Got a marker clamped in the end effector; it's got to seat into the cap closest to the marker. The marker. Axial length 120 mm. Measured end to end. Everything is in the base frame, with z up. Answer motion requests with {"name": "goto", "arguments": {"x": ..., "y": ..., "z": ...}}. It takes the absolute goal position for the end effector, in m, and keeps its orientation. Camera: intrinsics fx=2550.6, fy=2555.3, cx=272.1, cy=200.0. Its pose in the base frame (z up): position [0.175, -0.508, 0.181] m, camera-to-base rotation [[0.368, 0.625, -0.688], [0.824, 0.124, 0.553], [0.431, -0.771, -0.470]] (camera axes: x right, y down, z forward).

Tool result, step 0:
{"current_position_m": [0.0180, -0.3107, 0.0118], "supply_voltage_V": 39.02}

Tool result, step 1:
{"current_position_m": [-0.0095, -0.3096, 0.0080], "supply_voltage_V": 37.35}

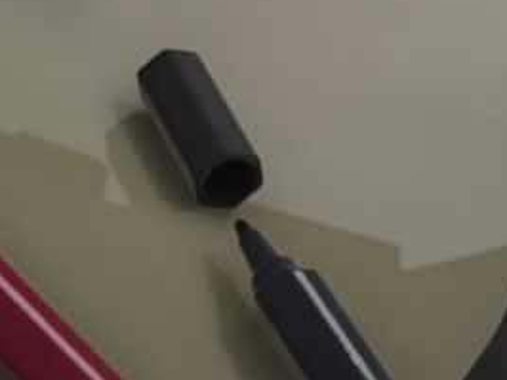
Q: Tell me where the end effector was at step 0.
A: [0.0180, -0.3107, 0.0118]
